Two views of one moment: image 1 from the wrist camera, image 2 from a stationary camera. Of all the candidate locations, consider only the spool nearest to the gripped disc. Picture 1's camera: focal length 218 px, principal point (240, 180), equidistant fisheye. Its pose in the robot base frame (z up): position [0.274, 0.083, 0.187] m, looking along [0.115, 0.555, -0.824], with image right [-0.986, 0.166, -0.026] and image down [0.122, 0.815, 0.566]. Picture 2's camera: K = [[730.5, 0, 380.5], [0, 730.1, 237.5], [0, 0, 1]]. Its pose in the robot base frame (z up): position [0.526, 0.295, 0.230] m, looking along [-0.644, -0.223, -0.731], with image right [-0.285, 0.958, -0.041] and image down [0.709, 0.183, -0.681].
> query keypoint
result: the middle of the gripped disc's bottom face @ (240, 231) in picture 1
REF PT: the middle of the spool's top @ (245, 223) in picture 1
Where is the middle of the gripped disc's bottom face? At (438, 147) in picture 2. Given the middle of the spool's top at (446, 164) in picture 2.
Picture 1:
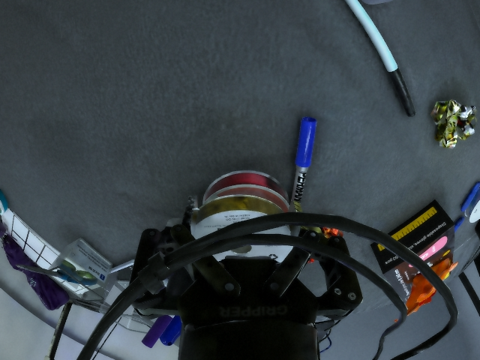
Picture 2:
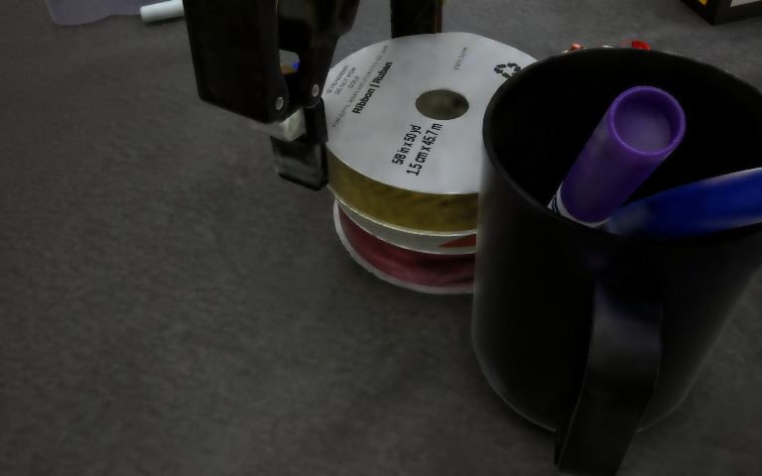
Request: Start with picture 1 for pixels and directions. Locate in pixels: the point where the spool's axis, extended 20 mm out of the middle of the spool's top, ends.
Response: (245, 237)
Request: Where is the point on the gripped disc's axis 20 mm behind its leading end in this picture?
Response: (239, 247)
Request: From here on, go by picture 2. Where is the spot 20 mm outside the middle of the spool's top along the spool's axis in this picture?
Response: (447, 126)
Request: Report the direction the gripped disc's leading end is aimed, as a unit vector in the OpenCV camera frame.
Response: [0.00, 0.68, 0.73]
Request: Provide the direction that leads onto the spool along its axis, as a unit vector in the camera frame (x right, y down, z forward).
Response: [0.04, 0.68, 0.73]
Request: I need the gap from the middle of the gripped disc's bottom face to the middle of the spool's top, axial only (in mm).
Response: 13 mm
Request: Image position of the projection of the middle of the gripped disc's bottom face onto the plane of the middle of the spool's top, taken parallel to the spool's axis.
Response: (437, 171)
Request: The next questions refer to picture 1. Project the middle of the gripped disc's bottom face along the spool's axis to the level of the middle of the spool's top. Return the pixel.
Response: (240, 222)
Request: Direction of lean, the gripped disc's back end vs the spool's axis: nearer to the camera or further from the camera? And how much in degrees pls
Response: Further, 2°
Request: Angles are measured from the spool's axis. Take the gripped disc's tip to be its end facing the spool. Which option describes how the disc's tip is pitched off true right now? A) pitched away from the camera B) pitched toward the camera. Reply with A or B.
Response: B
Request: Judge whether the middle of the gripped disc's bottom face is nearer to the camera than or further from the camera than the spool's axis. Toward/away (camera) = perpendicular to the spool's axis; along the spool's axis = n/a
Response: Nearer
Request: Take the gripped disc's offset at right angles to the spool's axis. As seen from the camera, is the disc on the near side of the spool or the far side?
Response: near
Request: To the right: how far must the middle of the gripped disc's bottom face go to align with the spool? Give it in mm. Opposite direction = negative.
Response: 6
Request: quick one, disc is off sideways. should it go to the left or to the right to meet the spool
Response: to the right
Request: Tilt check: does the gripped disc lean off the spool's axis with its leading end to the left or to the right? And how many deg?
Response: Left, 1°
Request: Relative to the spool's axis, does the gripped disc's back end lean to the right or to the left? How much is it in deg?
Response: Right, 1°
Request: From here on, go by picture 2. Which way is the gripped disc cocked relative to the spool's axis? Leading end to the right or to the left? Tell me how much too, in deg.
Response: Left, 2°
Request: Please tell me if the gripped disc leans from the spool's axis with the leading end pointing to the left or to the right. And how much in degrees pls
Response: Left, 2°
